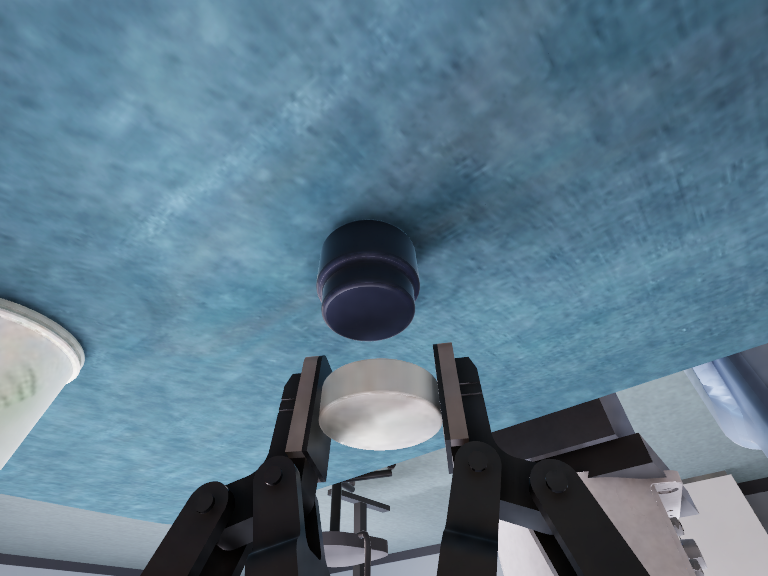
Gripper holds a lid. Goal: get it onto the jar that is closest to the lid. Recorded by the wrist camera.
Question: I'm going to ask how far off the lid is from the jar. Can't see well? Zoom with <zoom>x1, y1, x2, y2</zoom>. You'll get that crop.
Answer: <zoom>250, 250, 510, 510</zoom>
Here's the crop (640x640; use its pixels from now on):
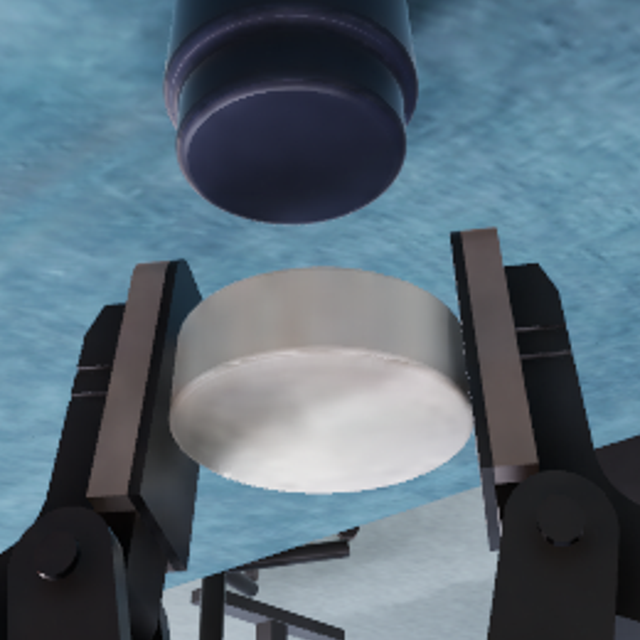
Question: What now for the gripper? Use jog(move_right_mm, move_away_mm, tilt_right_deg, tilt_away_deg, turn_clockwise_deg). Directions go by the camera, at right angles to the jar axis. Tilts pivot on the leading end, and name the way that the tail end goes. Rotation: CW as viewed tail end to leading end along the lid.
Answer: jog(-3.8, -12.2, 1, 1, 0)
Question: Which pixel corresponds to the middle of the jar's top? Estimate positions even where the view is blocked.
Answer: (291, 161)
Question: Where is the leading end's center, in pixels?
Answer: (321, 347)
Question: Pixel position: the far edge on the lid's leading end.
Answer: (321, 414)
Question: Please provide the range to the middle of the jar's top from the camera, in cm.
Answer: 14.4 cm
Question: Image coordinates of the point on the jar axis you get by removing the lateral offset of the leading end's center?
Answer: (292, 300)
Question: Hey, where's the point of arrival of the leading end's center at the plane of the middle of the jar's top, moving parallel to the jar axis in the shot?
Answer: (317, 210)
